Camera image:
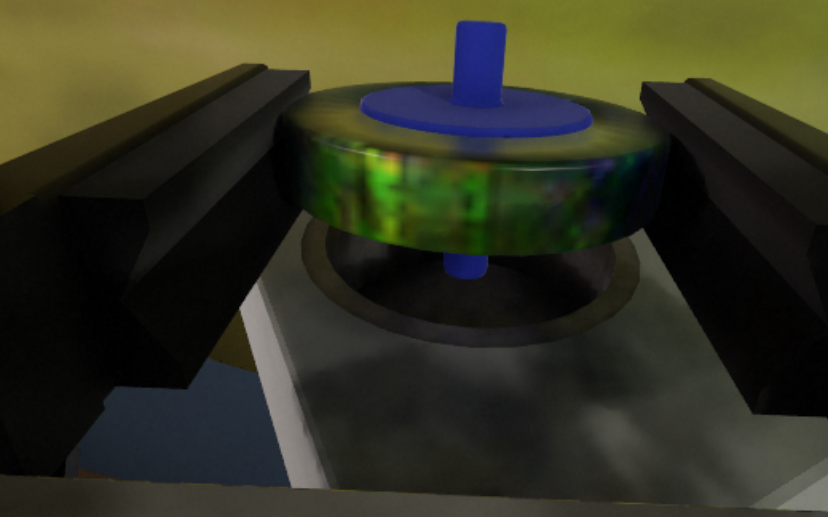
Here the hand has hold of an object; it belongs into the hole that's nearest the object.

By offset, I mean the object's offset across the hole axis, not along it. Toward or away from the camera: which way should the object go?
Away from the camera

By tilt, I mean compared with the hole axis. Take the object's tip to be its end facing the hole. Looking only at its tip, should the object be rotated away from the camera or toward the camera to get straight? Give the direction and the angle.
Away from the camera, 6°
